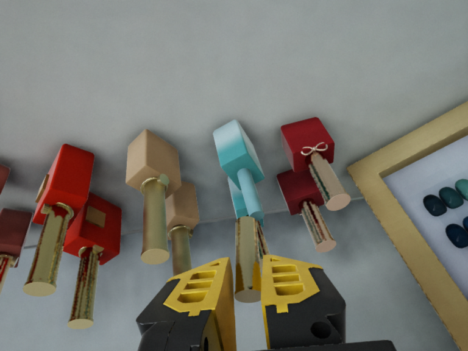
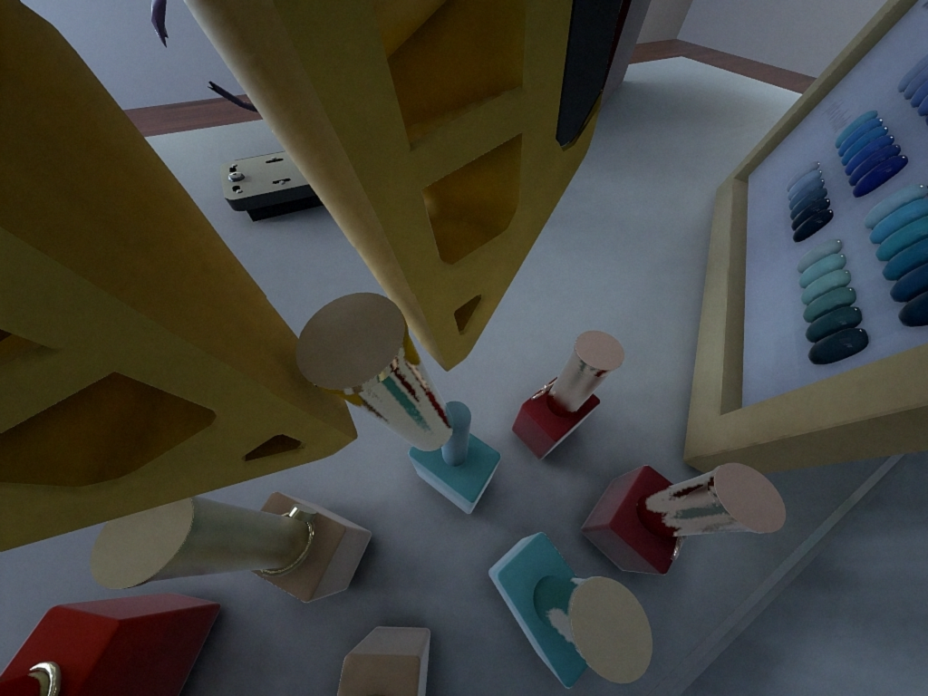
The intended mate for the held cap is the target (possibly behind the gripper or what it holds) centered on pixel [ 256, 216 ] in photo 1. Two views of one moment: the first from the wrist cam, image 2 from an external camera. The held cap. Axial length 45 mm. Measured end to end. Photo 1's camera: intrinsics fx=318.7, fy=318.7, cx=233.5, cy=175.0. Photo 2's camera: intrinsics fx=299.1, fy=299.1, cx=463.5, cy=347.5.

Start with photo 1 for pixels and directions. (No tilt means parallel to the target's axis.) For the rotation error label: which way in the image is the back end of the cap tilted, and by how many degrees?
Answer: Left, 10°
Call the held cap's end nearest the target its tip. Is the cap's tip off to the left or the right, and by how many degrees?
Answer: The right, 10°
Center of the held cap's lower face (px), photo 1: (245, 222)
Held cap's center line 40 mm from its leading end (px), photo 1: (248, 287)
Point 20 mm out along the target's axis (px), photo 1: (265, 244)
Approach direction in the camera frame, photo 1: [-0.19, -0.69, 0.70]
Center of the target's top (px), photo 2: (454, 416)
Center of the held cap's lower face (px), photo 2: (429, 426)
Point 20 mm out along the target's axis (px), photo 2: (454, 382)
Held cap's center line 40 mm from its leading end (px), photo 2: (365, 353)
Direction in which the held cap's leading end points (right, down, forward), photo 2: [0.13, 0.49, 0.86]
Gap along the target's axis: 3.1 mm
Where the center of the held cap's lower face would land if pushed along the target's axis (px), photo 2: (430, 430)
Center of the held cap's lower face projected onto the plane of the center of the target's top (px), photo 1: (244, 218)
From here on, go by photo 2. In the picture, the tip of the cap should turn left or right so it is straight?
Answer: left
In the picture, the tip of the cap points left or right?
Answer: right
